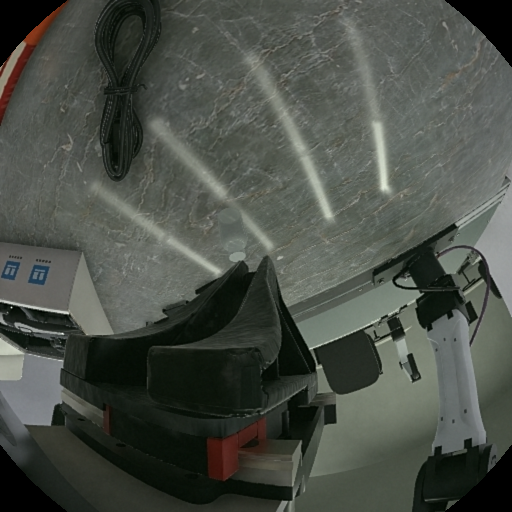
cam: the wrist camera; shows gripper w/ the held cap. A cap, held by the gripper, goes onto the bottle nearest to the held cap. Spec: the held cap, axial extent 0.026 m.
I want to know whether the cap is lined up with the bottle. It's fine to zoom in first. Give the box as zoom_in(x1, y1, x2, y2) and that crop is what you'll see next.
zoom_in(190, 210, 290, 310)
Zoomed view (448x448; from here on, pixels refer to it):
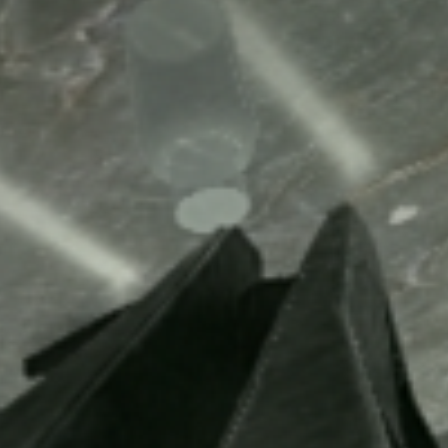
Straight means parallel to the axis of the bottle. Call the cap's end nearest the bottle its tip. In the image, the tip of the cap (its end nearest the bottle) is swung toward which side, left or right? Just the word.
right
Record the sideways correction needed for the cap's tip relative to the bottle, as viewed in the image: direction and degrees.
Left, 10°
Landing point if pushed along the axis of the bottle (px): (266, 194)
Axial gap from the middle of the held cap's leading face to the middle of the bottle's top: 19 mm
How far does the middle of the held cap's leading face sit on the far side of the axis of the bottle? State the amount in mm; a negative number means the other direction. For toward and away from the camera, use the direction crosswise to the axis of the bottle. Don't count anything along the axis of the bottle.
-1
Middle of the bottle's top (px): (212, 210)
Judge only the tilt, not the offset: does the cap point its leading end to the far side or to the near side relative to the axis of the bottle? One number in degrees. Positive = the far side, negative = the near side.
-7
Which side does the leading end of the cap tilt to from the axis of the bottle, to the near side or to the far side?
Near side
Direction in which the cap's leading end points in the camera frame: [-0.05, -0.88, 0.47]
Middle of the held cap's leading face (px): (291, 295)
